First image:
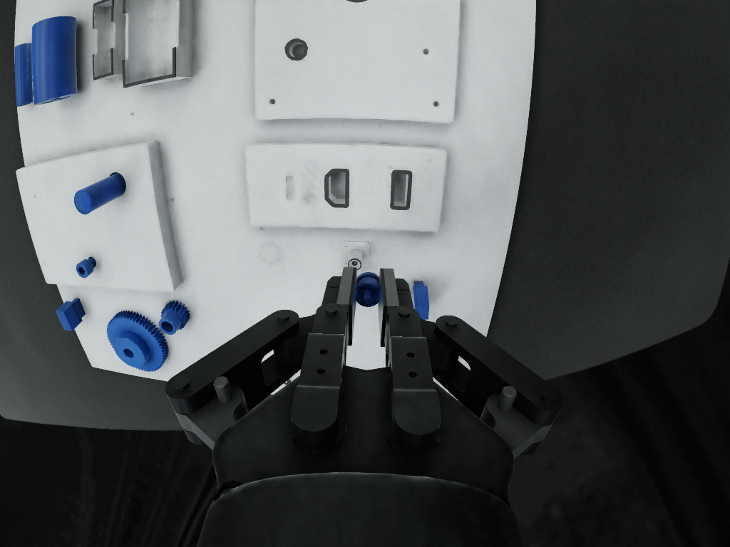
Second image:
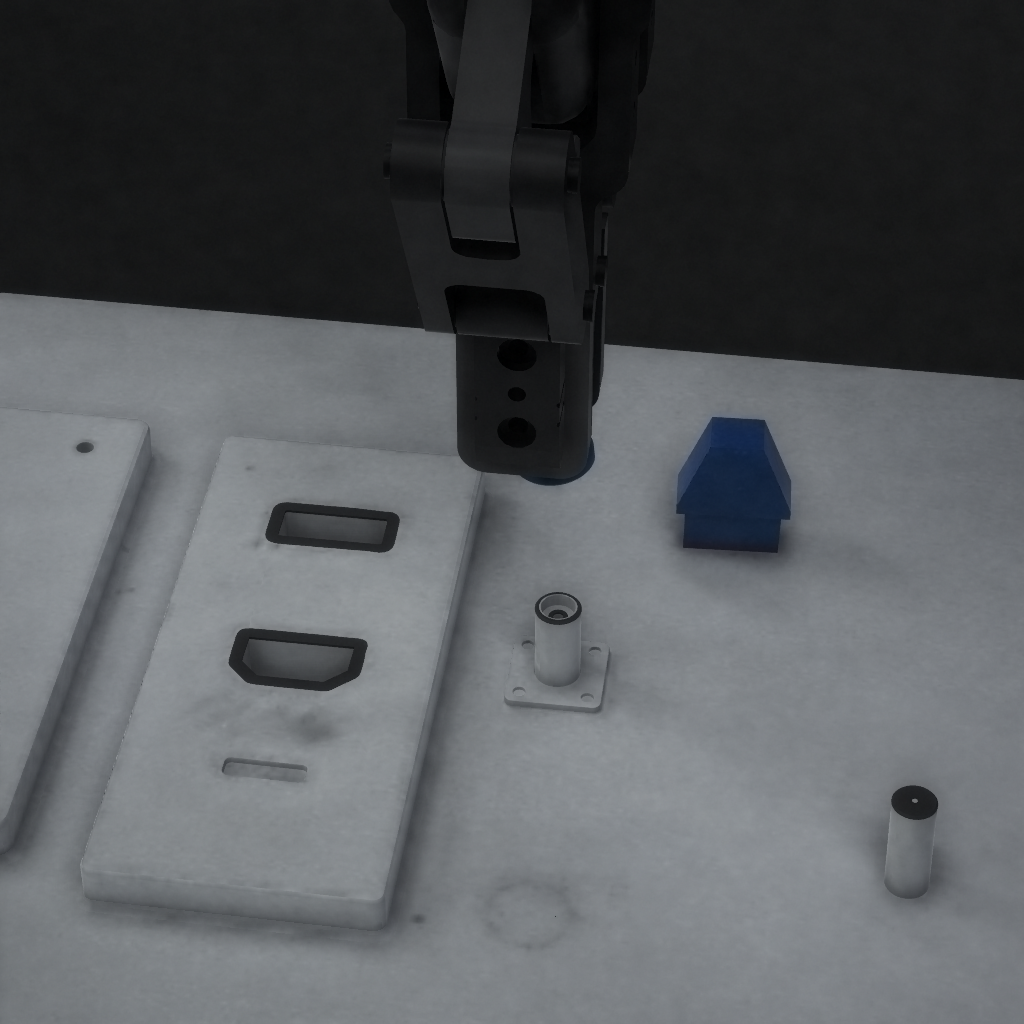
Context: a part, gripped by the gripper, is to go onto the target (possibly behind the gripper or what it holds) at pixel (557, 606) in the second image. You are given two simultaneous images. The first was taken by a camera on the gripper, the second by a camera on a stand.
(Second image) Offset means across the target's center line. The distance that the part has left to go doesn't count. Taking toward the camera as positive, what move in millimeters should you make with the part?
8.4 mm
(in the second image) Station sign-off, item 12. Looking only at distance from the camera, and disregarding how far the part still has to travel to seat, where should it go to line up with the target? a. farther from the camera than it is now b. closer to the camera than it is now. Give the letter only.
b
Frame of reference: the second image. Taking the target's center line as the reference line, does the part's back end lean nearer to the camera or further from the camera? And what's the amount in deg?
1 degree further
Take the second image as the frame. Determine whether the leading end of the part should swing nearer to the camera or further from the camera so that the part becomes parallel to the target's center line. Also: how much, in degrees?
1 degree further
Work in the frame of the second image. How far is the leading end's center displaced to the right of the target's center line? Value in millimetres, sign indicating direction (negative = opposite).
-1.2
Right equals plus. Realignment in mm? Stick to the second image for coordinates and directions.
1.2 mm
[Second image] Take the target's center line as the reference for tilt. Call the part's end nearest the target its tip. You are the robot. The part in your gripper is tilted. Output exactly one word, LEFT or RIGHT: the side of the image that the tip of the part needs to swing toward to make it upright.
LEFT
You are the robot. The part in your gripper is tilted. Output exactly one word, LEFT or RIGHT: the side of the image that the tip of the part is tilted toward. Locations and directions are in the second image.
RIGHT
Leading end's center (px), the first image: (368,283)
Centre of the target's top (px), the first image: (354,264)
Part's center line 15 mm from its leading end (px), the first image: (367,295)
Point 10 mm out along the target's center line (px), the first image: (353,272)
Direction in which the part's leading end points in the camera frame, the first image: [0.01, -0.35, 0.94]
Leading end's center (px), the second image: (554,461)
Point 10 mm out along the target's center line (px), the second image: (559,563)
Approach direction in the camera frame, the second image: [-0.01, 0.77, 0.64]
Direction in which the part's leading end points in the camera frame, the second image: [0.12, 0.77, 0.62]
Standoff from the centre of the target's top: 25.9 mm
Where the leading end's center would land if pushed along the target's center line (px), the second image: (551,575)
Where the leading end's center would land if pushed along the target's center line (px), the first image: (368,262)
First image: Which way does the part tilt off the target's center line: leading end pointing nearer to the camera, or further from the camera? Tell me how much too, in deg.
8 degrees further
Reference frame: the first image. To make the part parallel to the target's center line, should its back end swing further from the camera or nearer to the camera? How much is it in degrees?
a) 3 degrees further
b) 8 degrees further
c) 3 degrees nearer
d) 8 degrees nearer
b
